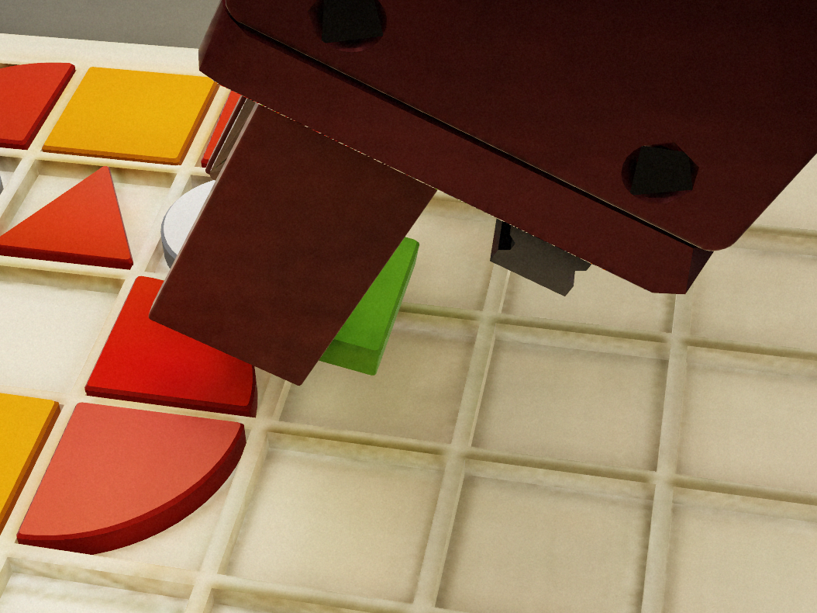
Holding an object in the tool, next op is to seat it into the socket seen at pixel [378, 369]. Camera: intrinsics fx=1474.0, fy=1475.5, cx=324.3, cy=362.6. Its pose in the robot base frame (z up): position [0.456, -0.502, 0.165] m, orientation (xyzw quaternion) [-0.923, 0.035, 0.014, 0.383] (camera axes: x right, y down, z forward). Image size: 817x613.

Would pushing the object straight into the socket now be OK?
Not yet. Swing the object's tail end 9° to the left, pivoting on its bottom. Turn it 2° anticlockwise, as seen from its tail end. Shift the object 9 mm to the right and 6 mm toward the viewer. Then guide it straight in.
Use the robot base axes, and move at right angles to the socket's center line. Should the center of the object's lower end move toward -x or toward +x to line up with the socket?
+x
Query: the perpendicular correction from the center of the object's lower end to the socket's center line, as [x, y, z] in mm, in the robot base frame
[9.1, -6.6, 0.0]
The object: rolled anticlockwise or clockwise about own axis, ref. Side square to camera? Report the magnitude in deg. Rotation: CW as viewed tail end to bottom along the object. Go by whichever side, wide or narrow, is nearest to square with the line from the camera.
10° clockwise
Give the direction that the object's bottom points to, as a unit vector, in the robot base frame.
[-0.16, 0.03, -0.99]
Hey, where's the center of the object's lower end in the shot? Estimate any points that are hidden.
(312, 293)
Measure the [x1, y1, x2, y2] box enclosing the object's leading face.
[201, 217, 416, 376]
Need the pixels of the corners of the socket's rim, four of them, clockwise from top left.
(312, 300), (481, 321), (452, 445), (270, 420)
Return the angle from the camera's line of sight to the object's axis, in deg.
47
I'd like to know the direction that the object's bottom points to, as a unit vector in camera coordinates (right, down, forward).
[-0.11, 0.69, 0.72]
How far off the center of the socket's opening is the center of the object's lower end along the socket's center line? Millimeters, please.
10 mm
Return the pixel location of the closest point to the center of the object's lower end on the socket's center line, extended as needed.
(376, 319)
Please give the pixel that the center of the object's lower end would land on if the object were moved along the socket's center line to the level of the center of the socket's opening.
(316, 343)
